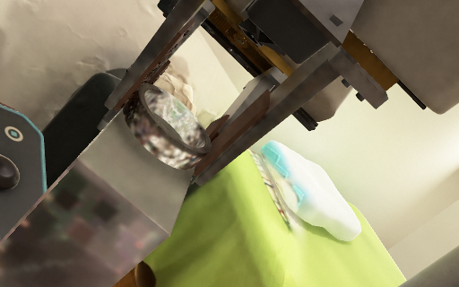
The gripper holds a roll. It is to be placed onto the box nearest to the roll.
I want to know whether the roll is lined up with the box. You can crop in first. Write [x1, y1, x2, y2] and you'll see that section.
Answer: [10, 7, 290, 287]
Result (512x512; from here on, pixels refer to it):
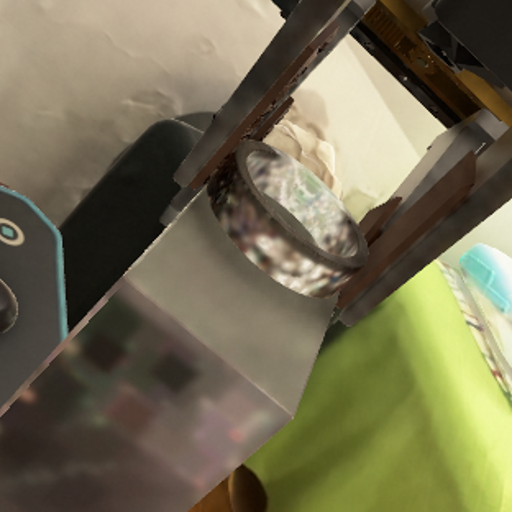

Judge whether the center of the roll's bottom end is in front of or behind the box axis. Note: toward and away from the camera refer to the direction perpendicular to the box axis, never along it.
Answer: Behind

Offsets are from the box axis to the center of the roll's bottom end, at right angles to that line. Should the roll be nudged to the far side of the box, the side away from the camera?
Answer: No

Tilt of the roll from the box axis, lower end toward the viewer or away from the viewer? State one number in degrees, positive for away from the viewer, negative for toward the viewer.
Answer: -1

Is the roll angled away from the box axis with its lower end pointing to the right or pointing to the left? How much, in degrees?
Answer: 1° right
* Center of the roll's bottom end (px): (275, 233)
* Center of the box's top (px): (267, 256)
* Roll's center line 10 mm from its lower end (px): (300, 207)
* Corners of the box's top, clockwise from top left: (244, 142), (357, 246), (298, 420), (122, 272)
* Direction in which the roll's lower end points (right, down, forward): [-0.68, 0.66, 0.31]
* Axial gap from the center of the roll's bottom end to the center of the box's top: 4 mm
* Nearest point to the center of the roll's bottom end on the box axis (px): (276, 247)
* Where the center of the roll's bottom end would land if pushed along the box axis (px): (266, 242)
